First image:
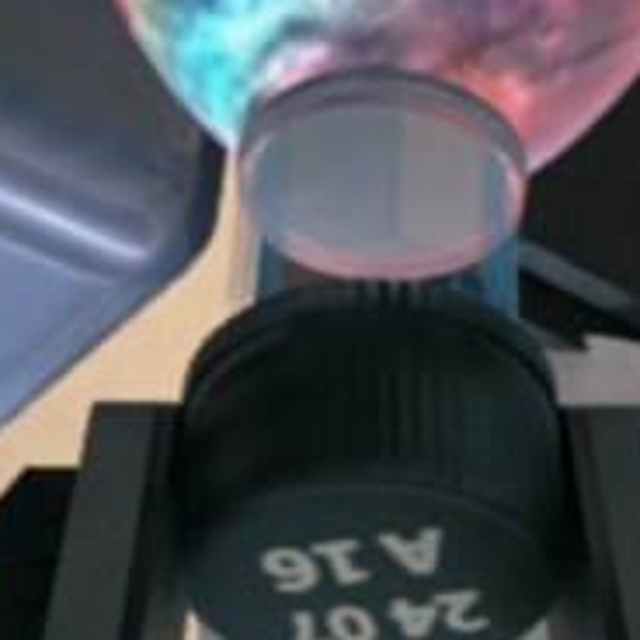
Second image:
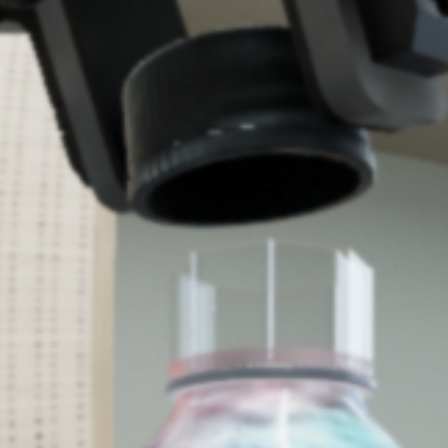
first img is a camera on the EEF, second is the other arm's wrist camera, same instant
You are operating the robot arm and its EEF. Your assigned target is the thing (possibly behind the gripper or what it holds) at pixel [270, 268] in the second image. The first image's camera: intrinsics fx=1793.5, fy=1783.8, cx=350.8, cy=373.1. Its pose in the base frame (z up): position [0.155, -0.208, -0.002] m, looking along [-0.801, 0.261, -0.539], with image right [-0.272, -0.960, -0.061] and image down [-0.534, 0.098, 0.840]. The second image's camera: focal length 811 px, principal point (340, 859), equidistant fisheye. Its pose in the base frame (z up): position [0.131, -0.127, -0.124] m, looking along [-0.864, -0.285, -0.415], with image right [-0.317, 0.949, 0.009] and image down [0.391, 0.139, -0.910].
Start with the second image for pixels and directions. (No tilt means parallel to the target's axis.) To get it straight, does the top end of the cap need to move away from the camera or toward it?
Away

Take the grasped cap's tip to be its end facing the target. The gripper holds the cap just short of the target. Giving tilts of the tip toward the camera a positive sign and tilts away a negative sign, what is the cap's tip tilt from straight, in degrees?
-3°

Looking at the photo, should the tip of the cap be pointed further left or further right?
It should be pointed further left.

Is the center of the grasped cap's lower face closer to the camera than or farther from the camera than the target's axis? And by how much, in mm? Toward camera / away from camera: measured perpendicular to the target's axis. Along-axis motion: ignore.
Closer, 2.4 mm

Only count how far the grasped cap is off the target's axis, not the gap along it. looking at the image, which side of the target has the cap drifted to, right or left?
left

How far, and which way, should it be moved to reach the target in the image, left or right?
2.4 mm right
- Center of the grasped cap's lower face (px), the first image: (369, 400)
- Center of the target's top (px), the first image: (372, 319)
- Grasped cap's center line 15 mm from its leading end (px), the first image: (370, 551)
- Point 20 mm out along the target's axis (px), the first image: (358, 520)
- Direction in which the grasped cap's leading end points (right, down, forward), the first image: [0.00, -0.78, 0.63]
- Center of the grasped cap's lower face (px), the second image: (253, 191)
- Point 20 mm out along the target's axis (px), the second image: (273, 138)
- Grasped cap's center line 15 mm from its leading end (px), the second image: (242, 96)
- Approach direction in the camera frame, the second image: [-0.01, 0.91, 0.41]
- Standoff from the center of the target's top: 10.5 mm
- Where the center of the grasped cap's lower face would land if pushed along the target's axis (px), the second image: (251, 263)
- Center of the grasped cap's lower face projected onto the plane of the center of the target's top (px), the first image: (376, 298)

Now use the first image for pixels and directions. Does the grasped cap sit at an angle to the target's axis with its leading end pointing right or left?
Left

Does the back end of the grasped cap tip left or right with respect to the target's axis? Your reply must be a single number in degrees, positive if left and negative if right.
-3

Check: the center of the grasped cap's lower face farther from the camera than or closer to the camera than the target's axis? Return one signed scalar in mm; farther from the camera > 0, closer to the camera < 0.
-3.3

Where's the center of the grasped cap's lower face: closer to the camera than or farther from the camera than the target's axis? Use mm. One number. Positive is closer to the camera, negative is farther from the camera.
+3.3
